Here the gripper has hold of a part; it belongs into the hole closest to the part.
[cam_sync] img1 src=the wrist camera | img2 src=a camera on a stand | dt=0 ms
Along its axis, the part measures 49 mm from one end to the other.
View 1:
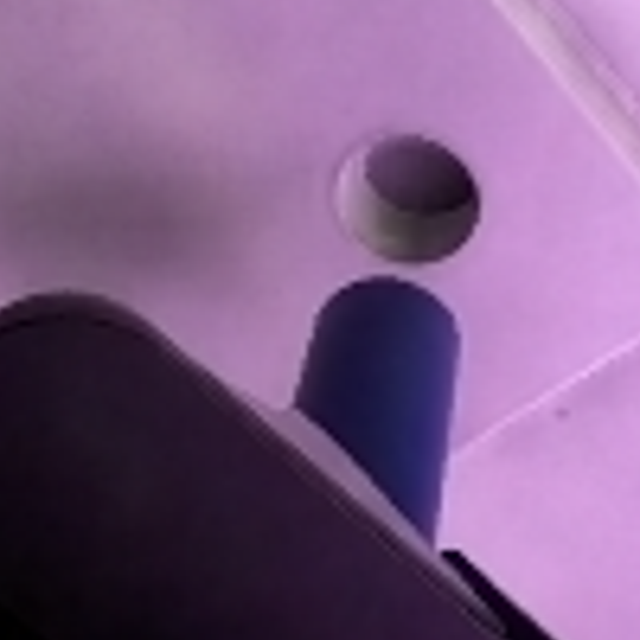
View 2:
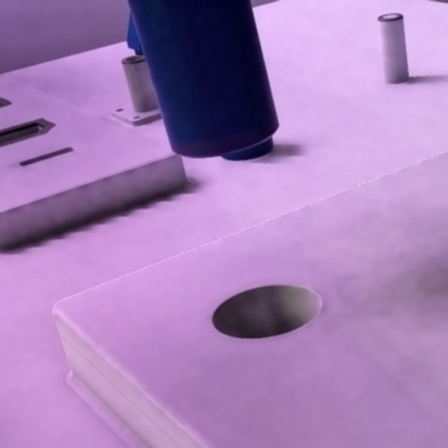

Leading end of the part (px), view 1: (387, 340)
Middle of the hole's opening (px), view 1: (407, 201)
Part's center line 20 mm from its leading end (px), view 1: (365, 448)
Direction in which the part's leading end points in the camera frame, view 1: [0.09, -0.37, 0.92]
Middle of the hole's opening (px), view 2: (266, 309)
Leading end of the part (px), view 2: (226, 138)
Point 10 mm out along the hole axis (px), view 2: (255, 251)
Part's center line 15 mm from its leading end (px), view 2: (198, 32)
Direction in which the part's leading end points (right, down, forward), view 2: [0.17, 0.84, 0.52]
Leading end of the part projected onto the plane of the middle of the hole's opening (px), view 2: (258, 300)
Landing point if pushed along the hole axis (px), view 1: (422, 228)
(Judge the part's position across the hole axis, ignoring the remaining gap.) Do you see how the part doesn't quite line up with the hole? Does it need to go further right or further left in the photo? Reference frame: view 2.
It needs to go further right.
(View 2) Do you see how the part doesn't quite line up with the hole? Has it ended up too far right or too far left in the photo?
It's ended up too far left.
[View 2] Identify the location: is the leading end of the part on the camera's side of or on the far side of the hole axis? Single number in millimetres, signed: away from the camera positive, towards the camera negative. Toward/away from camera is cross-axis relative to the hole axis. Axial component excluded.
3.7
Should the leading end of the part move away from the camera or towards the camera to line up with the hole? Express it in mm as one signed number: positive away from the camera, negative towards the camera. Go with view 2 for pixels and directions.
-3.7
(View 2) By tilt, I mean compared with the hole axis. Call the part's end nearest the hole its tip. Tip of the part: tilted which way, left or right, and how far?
3° to the right
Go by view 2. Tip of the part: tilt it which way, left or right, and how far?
3° to the left
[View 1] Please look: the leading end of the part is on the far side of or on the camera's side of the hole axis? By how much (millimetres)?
Far side, 2.8 mm
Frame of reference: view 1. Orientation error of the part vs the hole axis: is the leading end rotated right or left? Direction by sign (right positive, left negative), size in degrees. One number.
-3
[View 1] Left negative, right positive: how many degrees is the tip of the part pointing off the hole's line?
-3°
